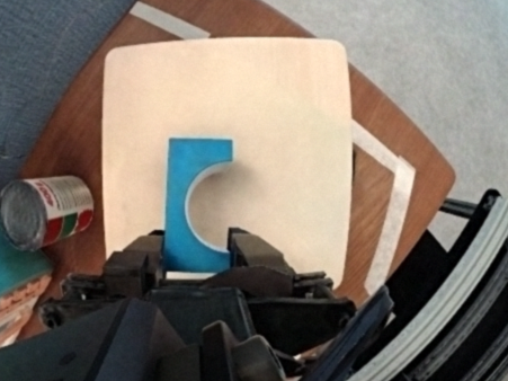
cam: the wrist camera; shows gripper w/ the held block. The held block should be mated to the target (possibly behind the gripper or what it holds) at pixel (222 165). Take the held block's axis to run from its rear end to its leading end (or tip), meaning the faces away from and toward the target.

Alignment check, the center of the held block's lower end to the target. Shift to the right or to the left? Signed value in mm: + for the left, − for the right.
-11
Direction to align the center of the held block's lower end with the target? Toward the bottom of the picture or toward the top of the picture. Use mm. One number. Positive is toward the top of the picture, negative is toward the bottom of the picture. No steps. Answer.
+22
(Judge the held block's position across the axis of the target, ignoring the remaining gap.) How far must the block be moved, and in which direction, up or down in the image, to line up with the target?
22 mm up
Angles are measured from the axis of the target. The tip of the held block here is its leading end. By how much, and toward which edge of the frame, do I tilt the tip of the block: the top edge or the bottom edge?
12° toward the top edge
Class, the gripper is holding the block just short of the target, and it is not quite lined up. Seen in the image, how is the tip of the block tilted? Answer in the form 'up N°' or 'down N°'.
down 12°
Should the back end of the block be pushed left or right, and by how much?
Left, 9°
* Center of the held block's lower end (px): [199, 207]
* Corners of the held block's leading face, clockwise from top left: [174, 152], [227, 153], [225, 264], [170, 262]
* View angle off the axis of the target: 5 degrees
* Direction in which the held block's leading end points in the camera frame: [0.03, 0.19, 0.98]
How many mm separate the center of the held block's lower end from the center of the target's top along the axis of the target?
Unclear when looking along the axis: roughly 8 to 25 mm. A side view would help.
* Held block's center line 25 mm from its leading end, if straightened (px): [190, 217]
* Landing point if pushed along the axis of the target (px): [202, 204]
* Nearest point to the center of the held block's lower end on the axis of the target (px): [220, 165]
